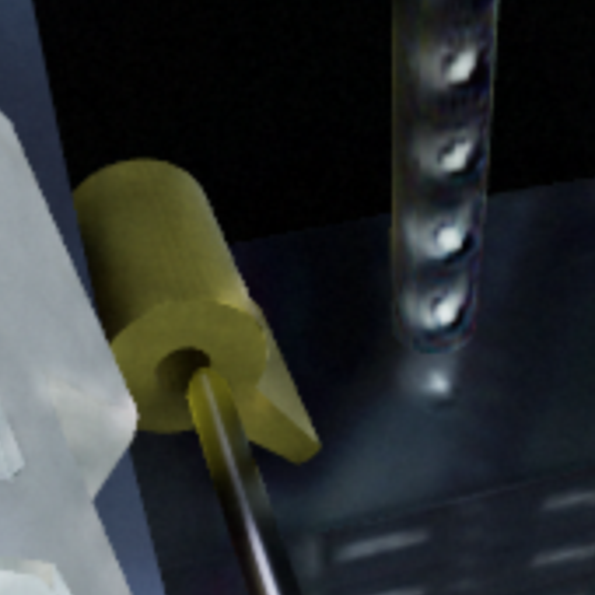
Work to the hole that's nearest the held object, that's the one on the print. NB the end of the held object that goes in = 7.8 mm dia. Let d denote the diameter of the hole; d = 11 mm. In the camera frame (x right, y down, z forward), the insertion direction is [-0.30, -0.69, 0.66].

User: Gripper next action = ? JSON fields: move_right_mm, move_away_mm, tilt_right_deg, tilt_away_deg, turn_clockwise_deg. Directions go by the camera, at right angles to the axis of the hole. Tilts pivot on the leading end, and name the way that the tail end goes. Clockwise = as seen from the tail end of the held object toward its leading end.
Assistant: {"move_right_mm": -3.2, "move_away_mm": -0.3, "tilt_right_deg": 1, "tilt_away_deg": 7, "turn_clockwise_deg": 0}

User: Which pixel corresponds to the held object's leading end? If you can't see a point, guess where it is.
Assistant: [203, 375]

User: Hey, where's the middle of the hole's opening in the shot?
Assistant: [183, 369]

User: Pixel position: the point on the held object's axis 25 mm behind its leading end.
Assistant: [231, 462]

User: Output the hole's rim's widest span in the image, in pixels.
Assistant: 59

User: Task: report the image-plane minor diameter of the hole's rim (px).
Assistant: 41

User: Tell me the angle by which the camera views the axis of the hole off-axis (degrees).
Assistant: 45

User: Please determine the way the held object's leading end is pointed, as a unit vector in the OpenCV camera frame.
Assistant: [-0.26, -0.62, 0.74]

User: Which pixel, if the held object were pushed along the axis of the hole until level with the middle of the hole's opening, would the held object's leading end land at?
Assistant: [199, 365]

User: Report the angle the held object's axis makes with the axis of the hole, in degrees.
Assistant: 7
